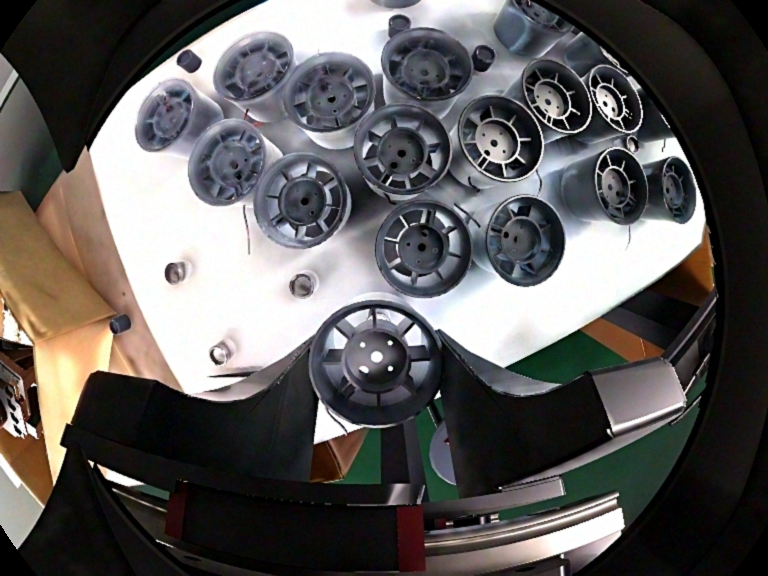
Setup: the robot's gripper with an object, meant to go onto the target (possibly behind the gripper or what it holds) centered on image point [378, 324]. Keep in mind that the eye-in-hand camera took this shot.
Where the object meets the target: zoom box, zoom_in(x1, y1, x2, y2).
zoom_in(310, 230, 490, 410)
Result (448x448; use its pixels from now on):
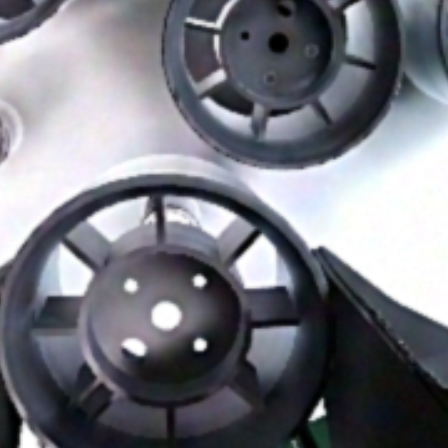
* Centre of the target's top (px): [169, 236]
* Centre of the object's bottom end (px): [167, 269]
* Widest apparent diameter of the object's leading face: 231 px
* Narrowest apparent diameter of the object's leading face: 221 px
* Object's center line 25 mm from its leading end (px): [166, 301]
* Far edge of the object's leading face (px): [165, 376]
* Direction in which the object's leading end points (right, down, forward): [-0.01, -0.09, 1.00]
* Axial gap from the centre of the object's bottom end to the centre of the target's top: 41 mm
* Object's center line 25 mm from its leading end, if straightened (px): [166, 314]
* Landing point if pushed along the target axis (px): [168, 216]
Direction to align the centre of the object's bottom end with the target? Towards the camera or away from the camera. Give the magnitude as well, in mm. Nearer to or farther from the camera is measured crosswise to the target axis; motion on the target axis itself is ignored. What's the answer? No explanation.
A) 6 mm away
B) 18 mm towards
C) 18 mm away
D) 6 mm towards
A
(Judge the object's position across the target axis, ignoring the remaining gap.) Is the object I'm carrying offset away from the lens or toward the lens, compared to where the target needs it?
It's offset toward the lens.
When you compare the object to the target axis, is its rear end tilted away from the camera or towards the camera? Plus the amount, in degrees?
6 degrees towards
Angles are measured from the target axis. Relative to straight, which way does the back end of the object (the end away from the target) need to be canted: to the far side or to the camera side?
Far side
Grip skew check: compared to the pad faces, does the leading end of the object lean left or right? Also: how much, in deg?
1 degree left
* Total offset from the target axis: 6 mm
